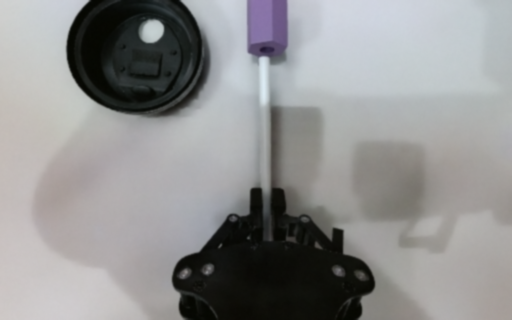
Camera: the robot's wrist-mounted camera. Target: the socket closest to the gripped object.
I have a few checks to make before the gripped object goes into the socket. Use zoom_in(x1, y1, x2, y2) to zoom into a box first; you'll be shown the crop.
zoom_in(210, 20, 310, 120)
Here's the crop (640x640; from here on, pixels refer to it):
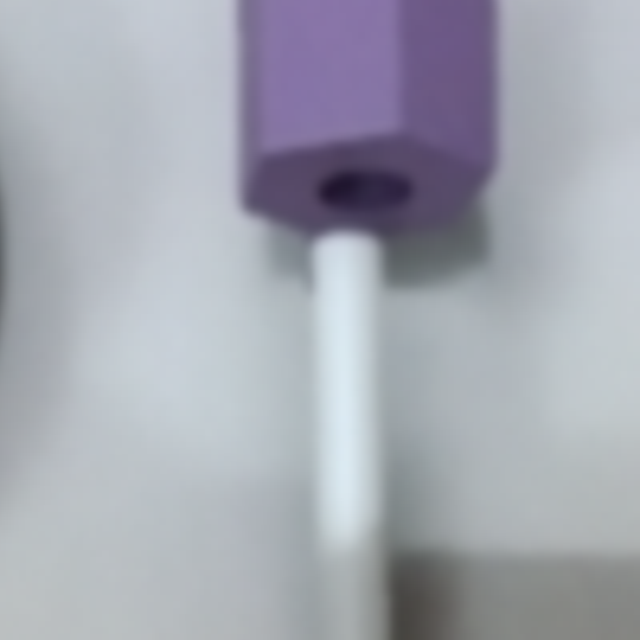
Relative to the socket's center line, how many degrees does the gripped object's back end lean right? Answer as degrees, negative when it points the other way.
0
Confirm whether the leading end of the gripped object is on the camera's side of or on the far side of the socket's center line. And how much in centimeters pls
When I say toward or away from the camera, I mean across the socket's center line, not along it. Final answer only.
Far side, 0.65 cm
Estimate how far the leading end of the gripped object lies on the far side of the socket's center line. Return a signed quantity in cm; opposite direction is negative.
0.65
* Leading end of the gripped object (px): (345, 246)
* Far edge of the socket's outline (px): (364, 211)
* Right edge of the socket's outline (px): (413, 190)
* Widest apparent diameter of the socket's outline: 96 px
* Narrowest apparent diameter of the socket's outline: 41 px
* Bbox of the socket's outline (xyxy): [316, 170, 413, 211]
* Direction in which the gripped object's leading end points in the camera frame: [-0.01, -1.00, -0.04]
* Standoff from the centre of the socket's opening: 0.30 cm
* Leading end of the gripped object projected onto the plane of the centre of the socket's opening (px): (345, 218)
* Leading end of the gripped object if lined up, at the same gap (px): (365, 220)
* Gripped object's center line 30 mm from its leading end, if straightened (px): (348, 525)
